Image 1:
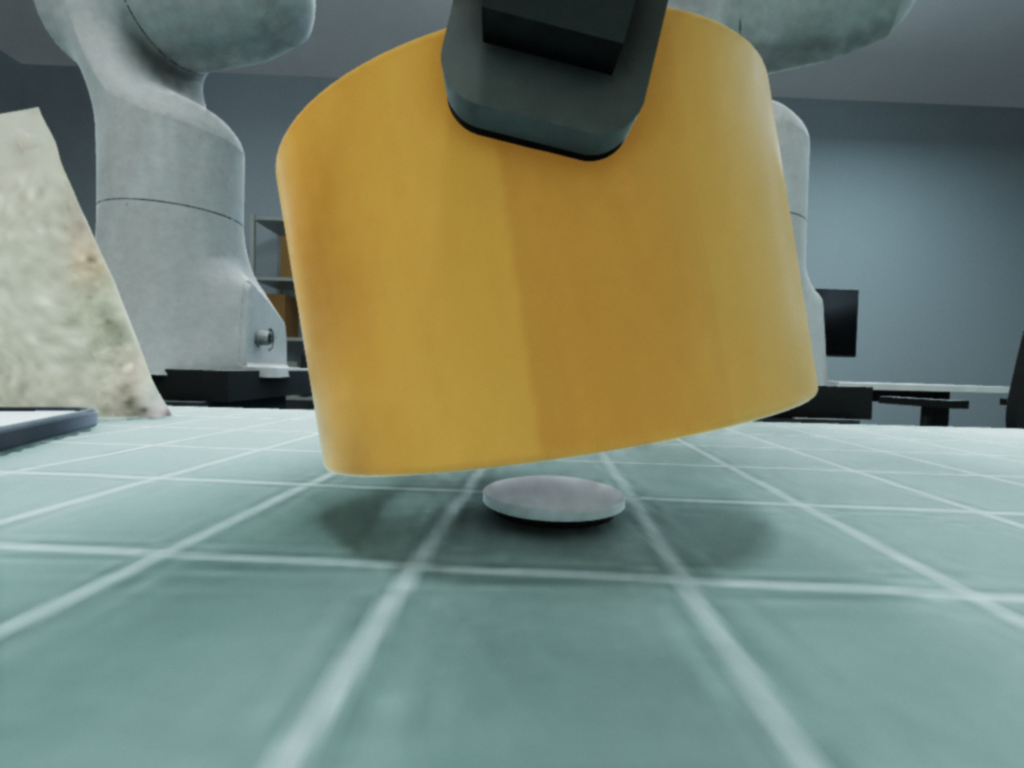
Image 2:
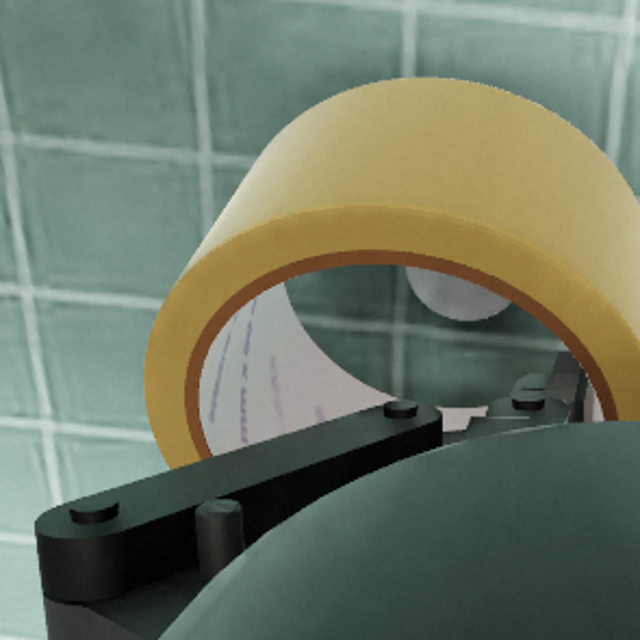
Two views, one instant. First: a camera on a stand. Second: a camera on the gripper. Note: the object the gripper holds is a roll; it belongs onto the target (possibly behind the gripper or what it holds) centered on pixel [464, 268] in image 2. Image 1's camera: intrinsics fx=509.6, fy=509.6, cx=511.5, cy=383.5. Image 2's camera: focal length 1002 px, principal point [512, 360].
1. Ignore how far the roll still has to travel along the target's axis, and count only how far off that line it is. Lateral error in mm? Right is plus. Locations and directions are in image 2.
-3.8 mm

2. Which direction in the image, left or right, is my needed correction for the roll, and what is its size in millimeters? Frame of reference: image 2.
Right, 3.8 mm

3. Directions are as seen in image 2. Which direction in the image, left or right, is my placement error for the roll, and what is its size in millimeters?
Left, 3.8 mm

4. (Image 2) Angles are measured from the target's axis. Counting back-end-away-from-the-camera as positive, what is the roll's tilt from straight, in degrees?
11 degrees

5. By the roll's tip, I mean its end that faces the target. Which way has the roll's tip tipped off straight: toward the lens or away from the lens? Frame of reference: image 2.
Toward the lens, by 11°.
